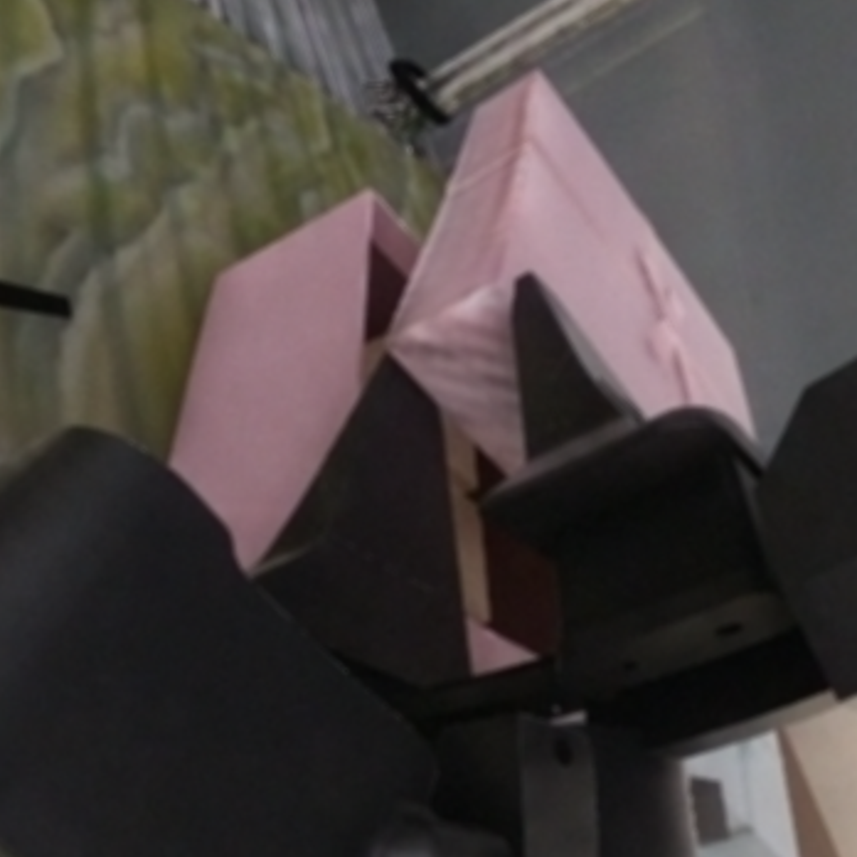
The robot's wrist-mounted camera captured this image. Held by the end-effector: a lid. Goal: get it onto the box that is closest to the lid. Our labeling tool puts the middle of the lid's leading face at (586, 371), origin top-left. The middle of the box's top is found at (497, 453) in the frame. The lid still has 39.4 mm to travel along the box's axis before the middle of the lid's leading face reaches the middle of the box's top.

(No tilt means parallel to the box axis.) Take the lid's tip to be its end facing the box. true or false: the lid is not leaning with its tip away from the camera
false
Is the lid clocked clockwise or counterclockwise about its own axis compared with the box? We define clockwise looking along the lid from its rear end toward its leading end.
Clockwise
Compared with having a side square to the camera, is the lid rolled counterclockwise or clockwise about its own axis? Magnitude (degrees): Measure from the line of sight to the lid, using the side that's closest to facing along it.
Counterclockwise, 33°
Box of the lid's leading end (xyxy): [381, 107, 714, 681]
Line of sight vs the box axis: 68°
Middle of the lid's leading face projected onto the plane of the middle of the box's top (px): (481, 422)
